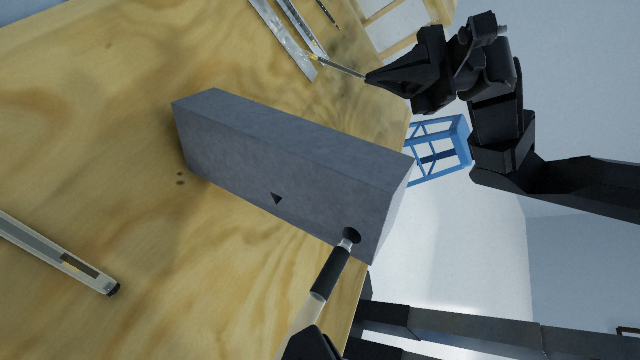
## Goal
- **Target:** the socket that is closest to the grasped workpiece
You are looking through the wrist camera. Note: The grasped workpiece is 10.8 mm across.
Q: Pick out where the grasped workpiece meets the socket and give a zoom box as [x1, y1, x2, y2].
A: [300, 200, 400, 300]
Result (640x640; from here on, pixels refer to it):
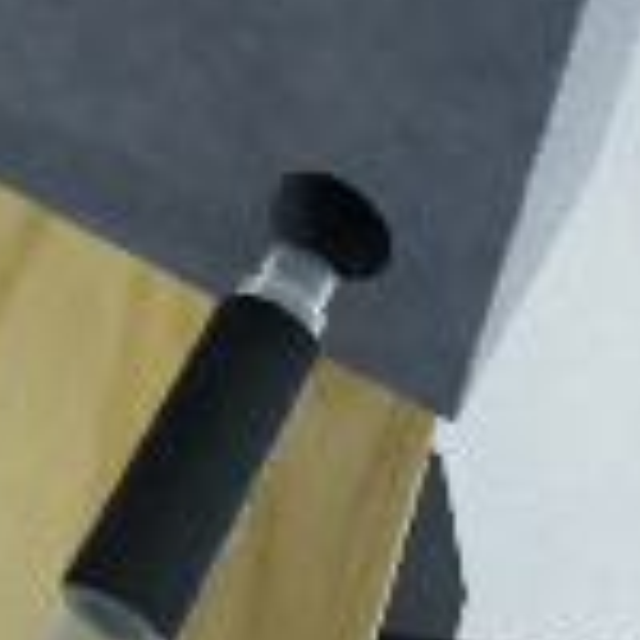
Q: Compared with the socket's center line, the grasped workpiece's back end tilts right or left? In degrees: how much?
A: 6° right
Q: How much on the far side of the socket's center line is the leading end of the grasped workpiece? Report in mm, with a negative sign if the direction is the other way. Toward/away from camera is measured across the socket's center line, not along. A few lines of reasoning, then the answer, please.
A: Leading end at [302, 268], socket at [329, 226]
Gap along the axis ≈ 1.3 mm
Pushed straight in, it lands at [309, 259]
Its miss has a component of 38.4 px away from the camera
Scale that way ≈ 6.82 px/mm
Offset = 38.4 / 6.82 = 5.6 mm
Answer: 5.6
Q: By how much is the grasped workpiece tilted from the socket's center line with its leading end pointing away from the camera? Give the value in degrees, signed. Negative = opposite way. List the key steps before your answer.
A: If it were straight, the grasped workpiece would be seen about 52° from end-on
It's seen about 62° from end-on
Its back end leans 62 - 52 = 10° away from the camera, so its leading end points towards the camera
Answer: -10
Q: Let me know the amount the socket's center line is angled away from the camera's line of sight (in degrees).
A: 50
